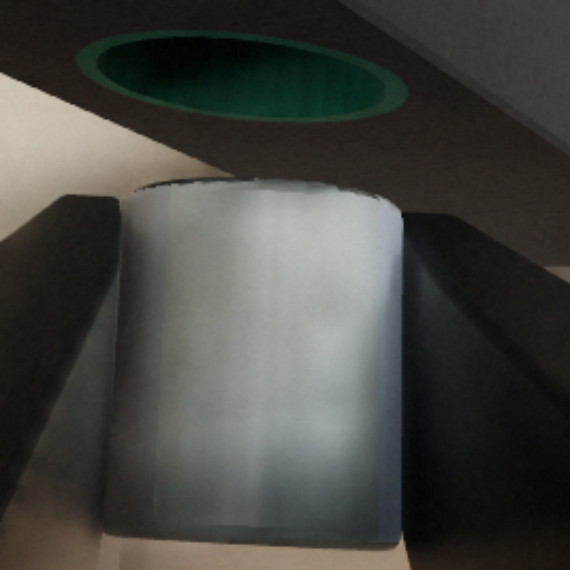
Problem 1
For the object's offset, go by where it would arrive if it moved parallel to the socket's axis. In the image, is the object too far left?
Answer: No
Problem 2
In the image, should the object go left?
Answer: Yes
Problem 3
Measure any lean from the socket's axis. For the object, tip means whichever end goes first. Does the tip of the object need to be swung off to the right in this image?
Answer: Yes.
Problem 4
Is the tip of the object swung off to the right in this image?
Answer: No.
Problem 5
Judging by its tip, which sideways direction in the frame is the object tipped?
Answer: Left
